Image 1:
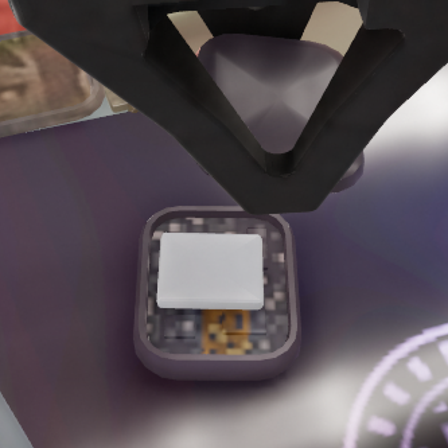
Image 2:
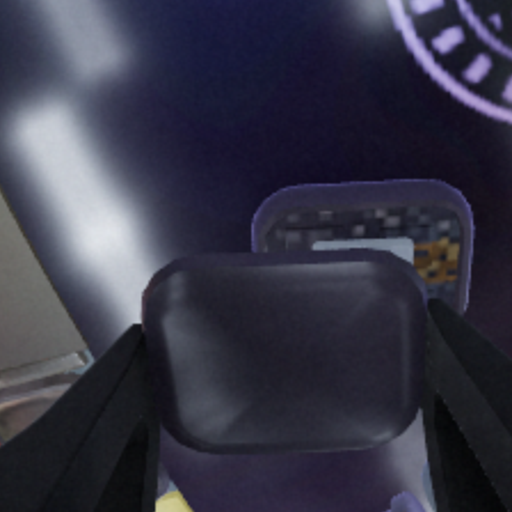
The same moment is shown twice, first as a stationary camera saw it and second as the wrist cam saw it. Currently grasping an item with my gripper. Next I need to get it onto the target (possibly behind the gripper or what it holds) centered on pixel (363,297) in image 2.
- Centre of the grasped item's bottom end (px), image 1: (275, 114)
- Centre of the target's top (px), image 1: (210, 265)
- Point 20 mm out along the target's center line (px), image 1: (212, 211)
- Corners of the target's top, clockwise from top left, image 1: (160, 229), (262, 232), (264, 304), (155, 301)
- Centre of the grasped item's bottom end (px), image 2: (286, 355)
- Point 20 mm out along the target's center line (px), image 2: (375, 359)
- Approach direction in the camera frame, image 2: [-0.02, -0.33, 0.94]
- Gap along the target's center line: 34 mm
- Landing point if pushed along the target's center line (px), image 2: (283, 245)
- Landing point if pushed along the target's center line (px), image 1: (265, 213)

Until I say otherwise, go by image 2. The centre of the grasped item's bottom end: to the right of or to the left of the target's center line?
Left

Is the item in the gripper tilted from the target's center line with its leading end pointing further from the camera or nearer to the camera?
Further

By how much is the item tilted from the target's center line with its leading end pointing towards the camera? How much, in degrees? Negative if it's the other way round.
-6.3

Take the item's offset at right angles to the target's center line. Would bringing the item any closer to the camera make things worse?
Yes

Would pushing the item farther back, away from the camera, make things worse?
No

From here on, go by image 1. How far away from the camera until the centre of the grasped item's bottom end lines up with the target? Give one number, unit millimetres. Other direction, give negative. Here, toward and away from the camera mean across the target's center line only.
-16

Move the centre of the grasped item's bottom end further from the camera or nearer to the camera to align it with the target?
Nearer
